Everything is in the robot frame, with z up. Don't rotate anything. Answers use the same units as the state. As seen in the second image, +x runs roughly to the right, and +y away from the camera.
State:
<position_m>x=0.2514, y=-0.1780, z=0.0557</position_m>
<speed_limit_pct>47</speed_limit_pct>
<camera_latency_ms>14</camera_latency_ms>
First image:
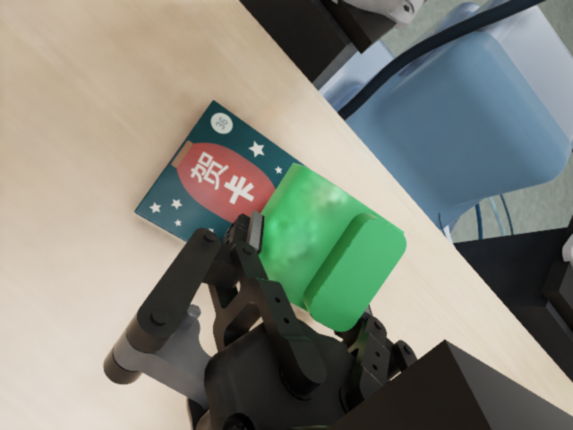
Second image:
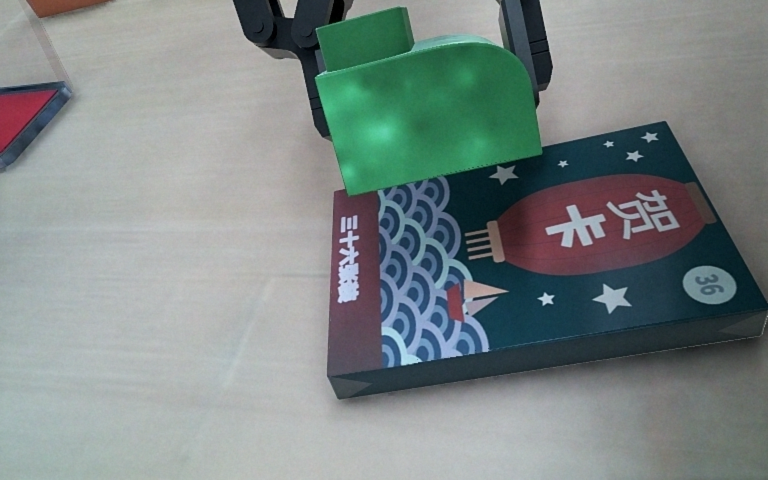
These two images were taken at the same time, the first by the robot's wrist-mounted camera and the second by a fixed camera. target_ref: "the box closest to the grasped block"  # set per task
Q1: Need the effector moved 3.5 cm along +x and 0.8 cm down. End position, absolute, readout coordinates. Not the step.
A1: x=0.2864, y=-0.1780, z=0.0477

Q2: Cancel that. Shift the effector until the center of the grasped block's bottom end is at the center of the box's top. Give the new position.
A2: x=0.2704, y=-0.1921, z=0.0195
